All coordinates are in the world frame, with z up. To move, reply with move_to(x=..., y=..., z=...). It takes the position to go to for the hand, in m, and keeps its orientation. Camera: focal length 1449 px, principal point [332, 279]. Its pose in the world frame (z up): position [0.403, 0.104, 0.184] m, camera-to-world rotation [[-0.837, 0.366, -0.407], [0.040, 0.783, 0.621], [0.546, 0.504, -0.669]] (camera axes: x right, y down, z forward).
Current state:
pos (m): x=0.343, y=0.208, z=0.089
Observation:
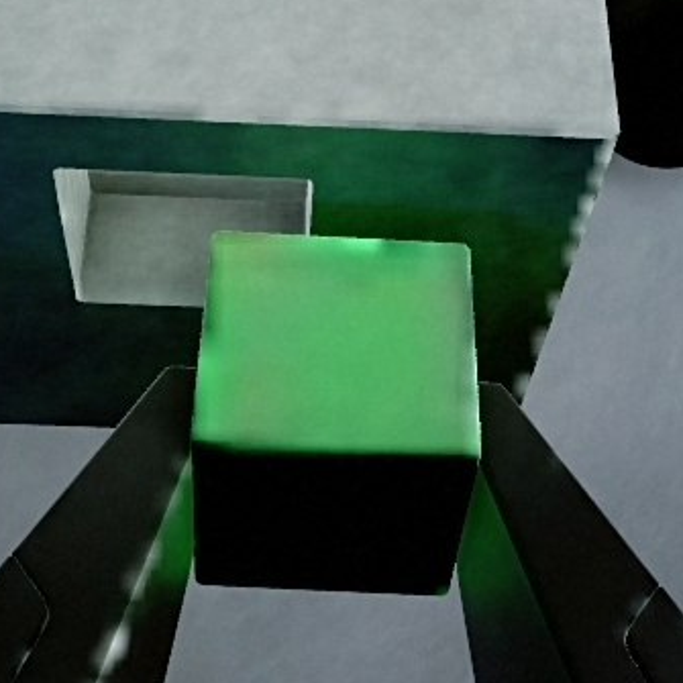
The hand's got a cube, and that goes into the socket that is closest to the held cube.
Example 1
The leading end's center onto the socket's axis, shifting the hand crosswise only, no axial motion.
move_to(x=0.357, y=0.207, z=0.080)
